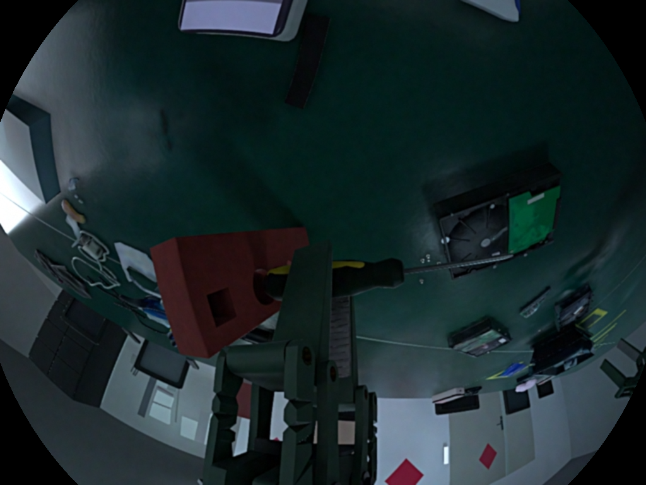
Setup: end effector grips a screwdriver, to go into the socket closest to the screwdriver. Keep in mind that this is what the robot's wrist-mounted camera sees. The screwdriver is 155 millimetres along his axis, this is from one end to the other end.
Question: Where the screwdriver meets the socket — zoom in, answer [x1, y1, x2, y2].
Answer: [230, 210, 410, 390]
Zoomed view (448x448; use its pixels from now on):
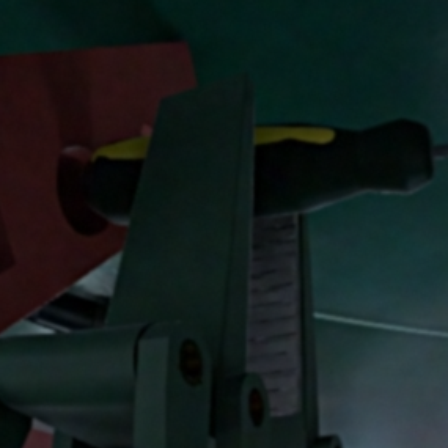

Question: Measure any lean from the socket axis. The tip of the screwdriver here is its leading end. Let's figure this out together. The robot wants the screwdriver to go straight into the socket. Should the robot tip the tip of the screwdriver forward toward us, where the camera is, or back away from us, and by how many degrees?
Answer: Forward toward us, 5 degrees.

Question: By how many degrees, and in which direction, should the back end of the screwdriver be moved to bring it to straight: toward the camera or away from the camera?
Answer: 5°, away from the camera

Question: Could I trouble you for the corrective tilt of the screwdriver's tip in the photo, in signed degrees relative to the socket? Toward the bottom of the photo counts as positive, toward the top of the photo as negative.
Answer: +4°

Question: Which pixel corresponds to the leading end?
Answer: [91, 184]

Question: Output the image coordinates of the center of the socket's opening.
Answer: [84, 191]

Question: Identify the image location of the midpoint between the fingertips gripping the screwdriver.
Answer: [235, 148]

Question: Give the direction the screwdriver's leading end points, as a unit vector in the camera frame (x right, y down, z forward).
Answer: [-0.90, 0.14, 0.42]

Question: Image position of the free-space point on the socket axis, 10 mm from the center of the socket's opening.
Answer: [114, 186]

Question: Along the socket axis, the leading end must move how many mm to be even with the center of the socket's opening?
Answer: 1 mm

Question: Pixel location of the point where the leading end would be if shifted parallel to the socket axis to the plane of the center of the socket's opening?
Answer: [88, 184]

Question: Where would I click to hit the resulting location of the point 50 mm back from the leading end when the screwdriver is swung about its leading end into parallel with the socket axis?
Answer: [258, 155]

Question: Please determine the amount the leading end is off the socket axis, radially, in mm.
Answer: 3 mm
